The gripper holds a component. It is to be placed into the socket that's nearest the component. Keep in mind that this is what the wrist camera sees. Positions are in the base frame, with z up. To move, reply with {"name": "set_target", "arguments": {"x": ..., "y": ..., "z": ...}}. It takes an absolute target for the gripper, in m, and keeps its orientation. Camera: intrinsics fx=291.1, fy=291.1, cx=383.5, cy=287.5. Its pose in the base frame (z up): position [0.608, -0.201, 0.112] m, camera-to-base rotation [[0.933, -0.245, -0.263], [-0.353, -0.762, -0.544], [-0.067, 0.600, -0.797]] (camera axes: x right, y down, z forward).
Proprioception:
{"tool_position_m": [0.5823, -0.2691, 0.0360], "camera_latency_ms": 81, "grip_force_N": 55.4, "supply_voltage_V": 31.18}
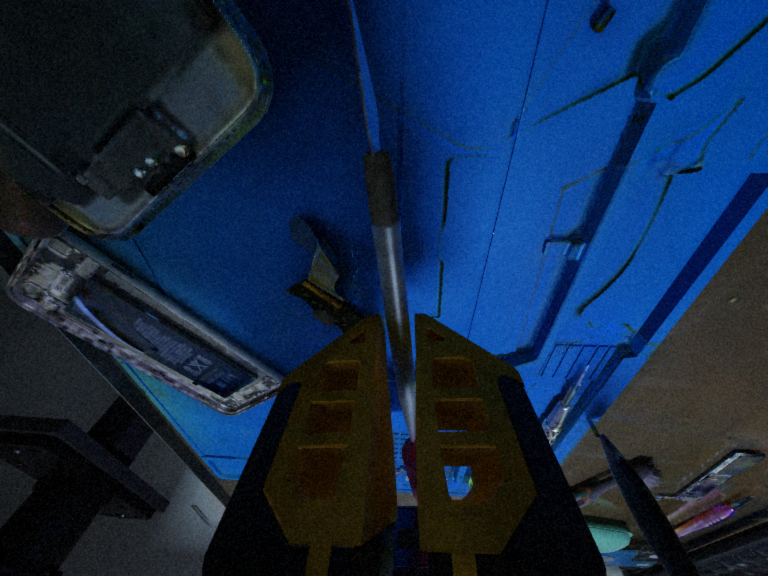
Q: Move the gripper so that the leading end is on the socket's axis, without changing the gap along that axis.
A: {"name": "set_target", "arguments": {"x": 0.5849, "y": -0.2696, "z": 0.0404}}
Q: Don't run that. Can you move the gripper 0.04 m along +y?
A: {"name": "set_target", "arguments": {"x": 0.5823, "y": -0.2291, "z": 0.0360}}
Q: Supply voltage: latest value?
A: 31.18 V
